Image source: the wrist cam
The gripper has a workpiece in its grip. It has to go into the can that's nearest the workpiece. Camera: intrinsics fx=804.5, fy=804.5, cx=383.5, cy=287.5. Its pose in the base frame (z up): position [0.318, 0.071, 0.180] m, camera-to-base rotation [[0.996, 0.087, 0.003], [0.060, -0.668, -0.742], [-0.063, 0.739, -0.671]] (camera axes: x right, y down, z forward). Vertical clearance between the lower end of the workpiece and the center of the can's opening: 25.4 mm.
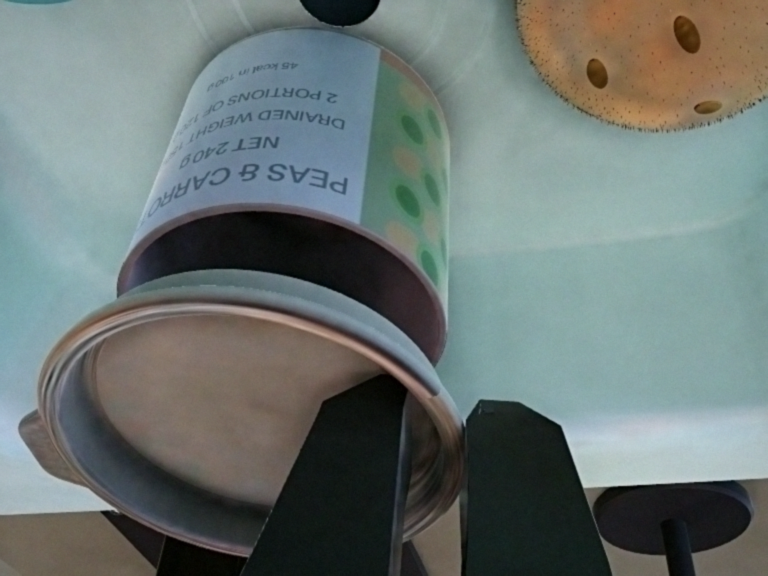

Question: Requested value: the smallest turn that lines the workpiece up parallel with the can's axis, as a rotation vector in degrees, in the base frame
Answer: [5, 2, 0]
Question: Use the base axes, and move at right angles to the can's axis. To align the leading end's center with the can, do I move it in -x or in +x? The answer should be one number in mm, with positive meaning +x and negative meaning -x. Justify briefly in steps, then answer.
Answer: Move right ≈ 0.5 mm, along [0.99, -0.15, 0.00]
Move away from the camera ≈ 11.5 mm, along [-0.15, -0.99, 0.00]
x: 0.5 × 0.99 + 11.5 × -0.15 = -1.2 mm
=> -1.2
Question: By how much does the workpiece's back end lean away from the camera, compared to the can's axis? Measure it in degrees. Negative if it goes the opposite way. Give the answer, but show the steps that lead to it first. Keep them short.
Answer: If it were straight, the workpiece would be seen about 57° from end-on
It's seen about 53° from end-on
Its back end leans 57 - 53 = 4° towards the camera, so its leading end points away from the camera
=> -4
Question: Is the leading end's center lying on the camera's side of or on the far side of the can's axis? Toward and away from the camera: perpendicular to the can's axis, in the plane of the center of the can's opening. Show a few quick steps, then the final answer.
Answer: Leading end at [264, 405], can at [282, 327]
Gap along the axis ≈ 25.4 mm
Pushed straight in, it lands at [287, 288]
Its miss has a component of 39.6 px towards the camera
Scale that way ≈ 3.44 px/mm
Offset = 39.6 / 3.44 = 11.5 mm
=> Camera's side
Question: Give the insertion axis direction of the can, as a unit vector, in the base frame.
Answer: [0.00, 0.00, -1.00]
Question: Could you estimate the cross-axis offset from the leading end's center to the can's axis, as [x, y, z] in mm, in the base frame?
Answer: [-1.3, -11.4, 0.0]
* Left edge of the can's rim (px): [124, 298]
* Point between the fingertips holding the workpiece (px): [437, 428]
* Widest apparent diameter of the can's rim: 314 px
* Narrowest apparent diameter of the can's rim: 196 px
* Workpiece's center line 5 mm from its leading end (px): [258, 430]
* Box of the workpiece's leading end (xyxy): [82, 267, 447, 507]
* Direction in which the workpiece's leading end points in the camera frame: [0.09, -0.67, 0.73]
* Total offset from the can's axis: 11.5 mm
